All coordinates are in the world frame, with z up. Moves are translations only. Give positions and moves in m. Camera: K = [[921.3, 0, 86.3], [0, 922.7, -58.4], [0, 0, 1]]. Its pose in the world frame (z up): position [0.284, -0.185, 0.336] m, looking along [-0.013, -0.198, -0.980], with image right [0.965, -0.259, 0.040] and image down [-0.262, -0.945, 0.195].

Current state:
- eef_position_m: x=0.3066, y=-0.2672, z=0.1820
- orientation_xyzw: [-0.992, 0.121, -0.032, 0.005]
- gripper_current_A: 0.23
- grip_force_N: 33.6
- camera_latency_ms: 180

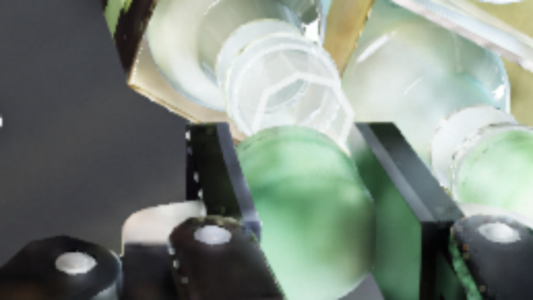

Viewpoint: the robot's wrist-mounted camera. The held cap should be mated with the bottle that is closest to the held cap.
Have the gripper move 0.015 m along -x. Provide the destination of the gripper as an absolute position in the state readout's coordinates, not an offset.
x=0.2916, y=-0.2672, z=0.1820
